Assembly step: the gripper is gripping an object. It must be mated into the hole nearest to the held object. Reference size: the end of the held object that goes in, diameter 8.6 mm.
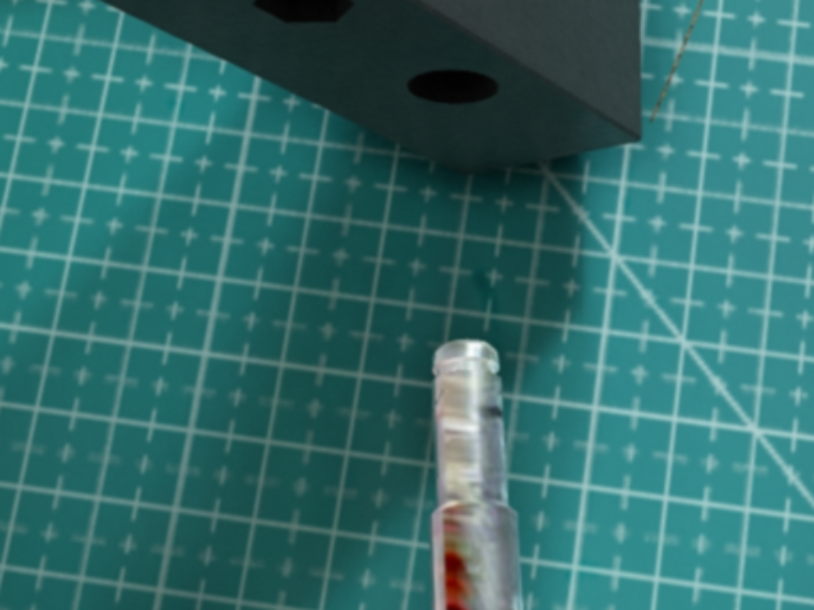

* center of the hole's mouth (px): [453, 87]
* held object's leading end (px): [465, 349]
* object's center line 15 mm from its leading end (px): [471, 491]
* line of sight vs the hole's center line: 68°
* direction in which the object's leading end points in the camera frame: [-0.05, -0.90, 0.43]
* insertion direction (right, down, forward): [0.01, -0.97, 0.26]
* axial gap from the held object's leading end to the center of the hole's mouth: 31 mm
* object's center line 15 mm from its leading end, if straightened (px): [462, 497]
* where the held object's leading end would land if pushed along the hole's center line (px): [470, 67]
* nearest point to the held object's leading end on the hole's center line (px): [447, 360]
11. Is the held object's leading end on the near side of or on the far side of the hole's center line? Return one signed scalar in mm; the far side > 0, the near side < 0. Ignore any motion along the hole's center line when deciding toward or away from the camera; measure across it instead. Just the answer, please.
-6
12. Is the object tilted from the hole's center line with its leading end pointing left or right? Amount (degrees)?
3° left
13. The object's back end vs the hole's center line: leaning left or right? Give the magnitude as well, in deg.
3° right
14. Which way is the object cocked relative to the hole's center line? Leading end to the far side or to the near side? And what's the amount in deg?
11° to the far side
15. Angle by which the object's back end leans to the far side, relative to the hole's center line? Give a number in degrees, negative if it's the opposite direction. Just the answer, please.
-11
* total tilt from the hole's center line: 11°
